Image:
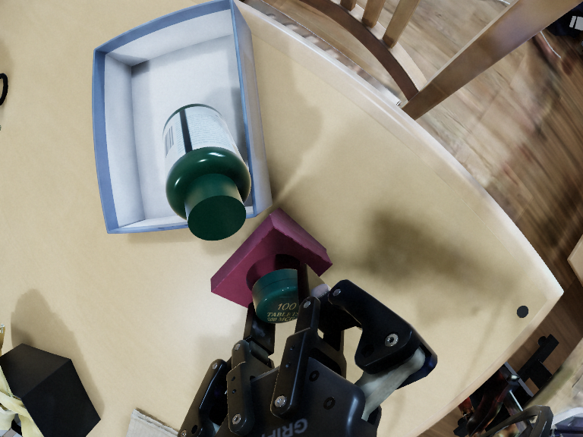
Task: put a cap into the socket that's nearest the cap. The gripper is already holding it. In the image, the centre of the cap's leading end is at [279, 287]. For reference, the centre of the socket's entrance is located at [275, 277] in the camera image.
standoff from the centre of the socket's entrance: 11 mm
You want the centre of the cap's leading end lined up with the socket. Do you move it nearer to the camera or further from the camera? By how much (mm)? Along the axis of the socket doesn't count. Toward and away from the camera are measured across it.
0 mm
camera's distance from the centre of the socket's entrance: 21.3 cm
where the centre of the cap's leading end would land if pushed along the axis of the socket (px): [276, 276]
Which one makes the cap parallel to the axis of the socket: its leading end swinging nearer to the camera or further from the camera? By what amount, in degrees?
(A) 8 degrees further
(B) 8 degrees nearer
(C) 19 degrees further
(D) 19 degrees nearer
A
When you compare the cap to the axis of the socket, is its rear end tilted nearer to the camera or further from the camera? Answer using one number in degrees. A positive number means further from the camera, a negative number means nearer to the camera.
8
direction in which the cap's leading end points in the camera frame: [-0.28, -0.62, 0.74]
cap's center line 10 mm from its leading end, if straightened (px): [282, 297]
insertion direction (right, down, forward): [-0.24, -0.52, 0.82]
